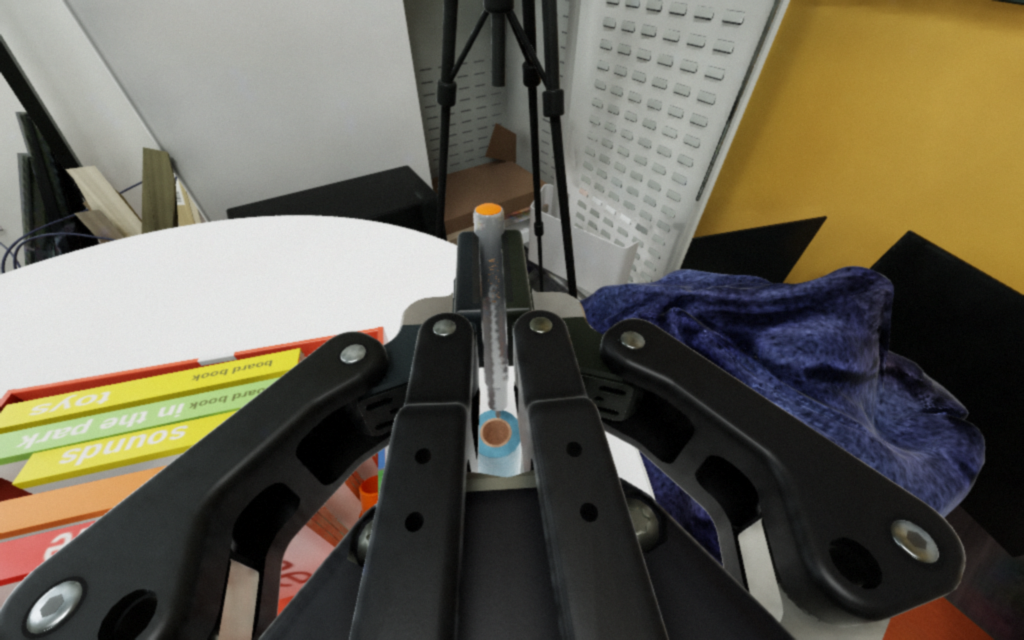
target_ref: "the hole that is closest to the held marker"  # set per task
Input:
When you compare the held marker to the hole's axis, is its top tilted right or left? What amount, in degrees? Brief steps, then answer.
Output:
Lower end at (498, 416)
50 mm back along its center line: (494, 337)
If it were straight, that would be at (495, 346)
The difference has a component of 0.1 px right
At about 2.72 px/mm, that's 0.1 / 2.72 = 0.0 mm
Its top leans asin(0.0 / 50) = 0° that way
Final answer: 0°
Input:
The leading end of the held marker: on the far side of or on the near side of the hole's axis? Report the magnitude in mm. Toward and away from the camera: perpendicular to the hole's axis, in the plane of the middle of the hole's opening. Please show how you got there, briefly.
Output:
Lower end at (498, 416), hole at (495, 432)
Gap along the axis ≈ 5.7 mm
Pushed straight in, it lands at (498, 422)
Its miss has a component of 9.1 px to the far side
Scale that way ≈ 1.97 px/mm
Offset = 9.1 / 1.97 = 4.6 mm
Final answer: far side, 4.6 mm
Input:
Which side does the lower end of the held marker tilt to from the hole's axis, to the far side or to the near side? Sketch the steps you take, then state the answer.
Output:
Lower end at (498, 416)
50 mm back along its center line: (494, 337)
If it were straight, that would be at (495, 346)
The difference has a component of 10.2 px to the far side
At about 2.07 px/mm, that's 10.2 / 2.07 = 4.9 mm
Its top leans asin(4.9 / 50) = 6° that way, so its lower end points to the near side
Final answer: near side
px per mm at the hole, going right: 2.2
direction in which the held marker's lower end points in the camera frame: [0.00, 0.76, 0.65]
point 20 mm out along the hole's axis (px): (494, 409)
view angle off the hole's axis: 27°
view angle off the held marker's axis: 35°
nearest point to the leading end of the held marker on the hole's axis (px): (495, 426)
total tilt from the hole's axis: 6°
